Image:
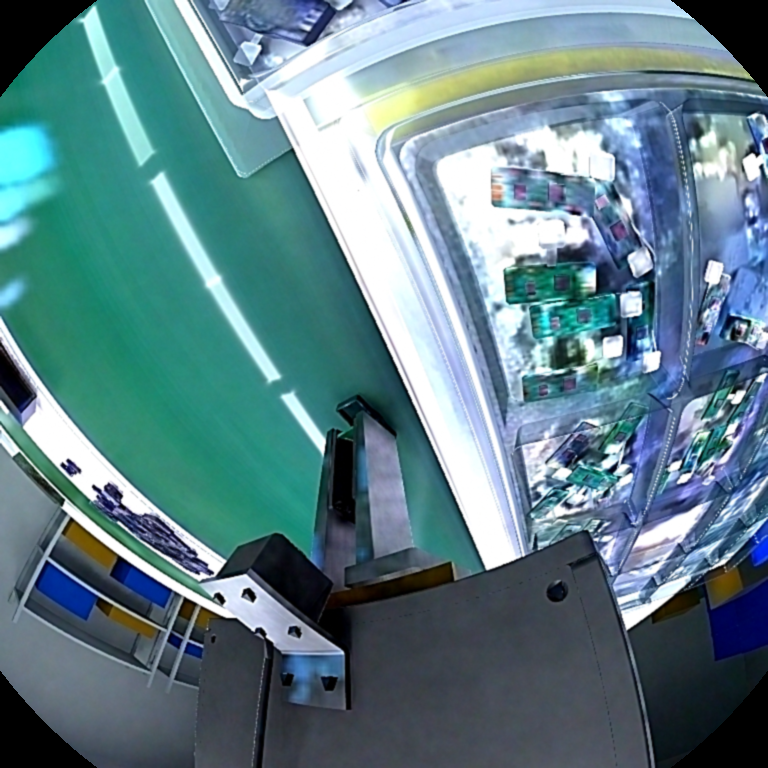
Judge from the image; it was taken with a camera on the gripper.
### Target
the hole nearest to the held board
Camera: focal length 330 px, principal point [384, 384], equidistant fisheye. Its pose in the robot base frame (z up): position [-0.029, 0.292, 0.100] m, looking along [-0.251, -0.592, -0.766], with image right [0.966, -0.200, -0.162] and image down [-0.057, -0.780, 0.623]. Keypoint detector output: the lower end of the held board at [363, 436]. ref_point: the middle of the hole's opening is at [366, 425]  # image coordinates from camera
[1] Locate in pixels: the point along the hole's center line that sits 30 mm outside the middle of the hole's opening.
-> [353, 471]

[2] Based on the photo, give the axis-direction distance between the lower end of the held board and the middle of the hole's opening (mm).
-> 8 mm

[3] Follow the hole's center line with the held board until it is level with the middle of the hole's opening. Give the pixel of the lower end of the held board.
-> [366, 424]

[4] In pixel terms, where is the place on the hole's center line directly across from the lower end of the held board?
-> [363, 436]

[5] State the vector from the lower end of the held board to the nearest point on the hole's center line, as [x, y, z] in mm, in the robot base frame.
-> [-0.1, -0.3, 0.0]

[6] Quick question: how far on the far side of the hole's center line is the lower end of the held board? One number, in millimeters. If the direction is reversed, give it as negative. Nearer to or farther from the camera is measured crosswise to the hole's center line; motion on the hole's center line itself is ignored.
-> 0

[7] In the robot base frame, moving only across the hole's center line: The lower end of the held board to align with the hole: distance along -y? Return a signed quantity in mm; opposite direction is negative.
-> 0

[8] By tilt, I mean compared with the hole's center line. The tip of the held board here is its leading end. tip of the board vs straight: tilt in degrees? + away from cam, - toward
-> -13°

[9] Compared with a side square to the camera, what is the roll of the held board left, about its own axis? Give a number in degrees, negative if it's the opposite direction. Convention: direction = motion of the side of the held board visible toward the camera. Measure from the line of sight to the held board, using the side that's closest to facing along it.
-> +32

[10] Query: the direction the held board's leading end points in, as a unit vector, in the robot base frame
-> [-0.35, 0.37, -0.86]

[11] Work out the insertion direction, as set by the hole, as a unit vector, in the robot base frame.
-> [0.00, 0.00, -1.00]
